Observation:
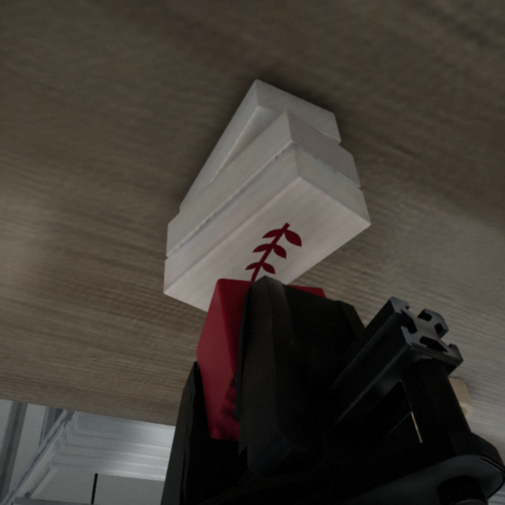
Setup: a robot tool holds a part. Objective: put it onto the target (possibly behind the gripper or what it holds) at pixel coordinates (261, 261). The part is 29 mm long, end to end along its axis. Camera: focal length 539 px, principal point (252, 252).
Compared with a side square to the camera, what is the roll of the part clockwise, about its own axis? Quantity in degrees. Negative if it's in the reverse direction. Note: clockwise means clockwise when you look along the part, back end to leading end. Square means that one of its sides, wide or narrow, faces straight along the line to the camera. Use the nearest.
23.8

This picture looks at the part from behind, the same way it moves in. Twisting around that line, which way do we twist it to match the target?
Clockwise.

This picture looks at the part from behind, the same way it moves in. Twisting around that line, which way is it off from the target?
Counterclockwise.

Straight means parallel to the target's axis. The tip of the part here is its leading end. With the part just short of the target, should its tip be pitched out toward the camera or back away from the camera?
Out toward the camera

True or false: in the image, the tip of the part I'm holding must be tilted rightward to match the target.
True

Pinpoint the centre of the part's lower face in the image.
(257, 321)

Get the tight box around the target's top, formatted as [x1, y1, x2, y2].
[161, 176, 373, 324]

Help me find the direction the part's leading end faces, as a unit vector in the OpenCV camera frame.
[-0.15, -0.63, 0.76]

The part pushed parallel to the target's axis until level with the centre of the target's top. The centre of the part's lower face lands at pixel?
(253, 263)
